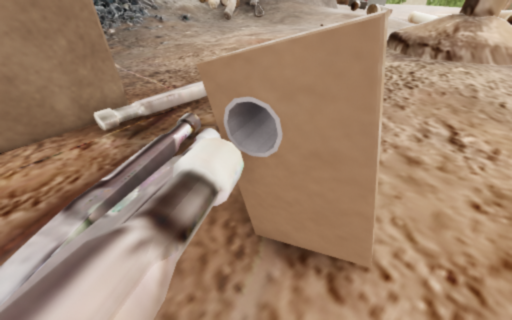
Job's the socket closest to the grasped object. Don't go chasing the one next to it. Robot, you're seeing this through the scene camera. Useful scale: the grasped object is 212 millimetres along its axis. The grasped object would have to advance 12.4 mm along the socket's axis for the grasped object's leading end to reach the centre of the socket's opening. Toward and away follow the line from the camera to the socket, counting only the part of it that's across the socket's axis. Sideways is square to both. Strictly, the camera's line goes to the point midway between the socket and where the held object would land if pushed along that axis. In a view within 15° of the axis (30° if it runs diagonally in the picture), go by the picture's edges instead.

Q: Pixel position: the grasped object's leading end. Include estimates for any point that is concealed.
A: (220, 158)

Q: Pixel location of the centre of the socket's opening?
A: (251, 129)

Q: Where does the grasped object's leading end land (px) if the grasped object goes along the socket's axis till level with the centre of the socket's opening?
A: (237, 143)

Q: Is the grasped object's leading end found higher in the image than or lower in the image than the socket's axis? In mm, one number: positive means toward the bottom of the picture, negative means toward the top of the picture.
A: 0.7

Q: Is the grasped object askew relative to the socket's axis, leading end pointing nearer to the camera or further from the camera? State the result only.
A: Further

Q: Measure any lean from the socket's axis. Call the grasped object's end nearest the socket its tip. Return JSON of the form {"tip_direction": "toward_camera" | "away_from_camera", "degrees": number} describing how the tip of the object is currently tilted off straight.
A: {"tip_direction": "away_from_camera", "degrees": 13}

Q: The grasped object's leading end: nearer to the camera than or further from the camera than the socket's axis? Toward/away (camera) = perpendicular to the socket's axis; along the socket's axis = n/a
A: Further
